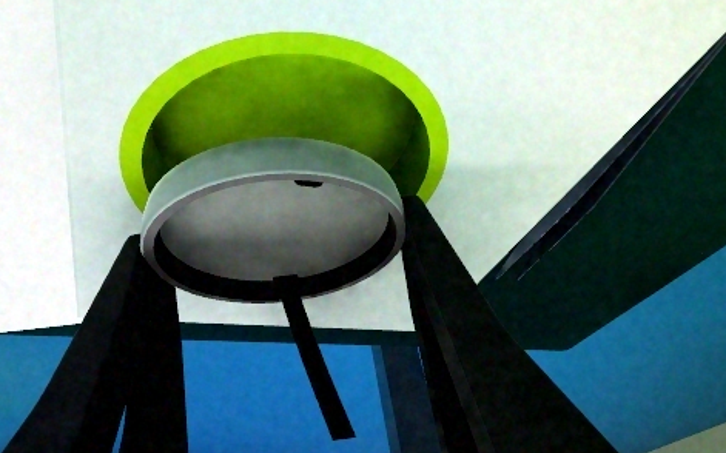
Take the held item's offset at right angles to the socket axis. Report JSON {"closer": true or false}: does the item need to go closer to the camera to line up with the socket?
{"closer": true}

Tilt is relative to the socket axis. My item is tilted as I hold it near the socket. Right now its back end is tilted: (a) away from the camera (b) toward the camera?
a

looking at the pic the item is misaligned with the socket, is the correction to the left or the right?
to the right

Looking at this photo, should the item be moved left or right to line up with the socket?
It should be moved right.

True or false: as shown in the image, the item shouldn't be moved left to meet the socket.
True
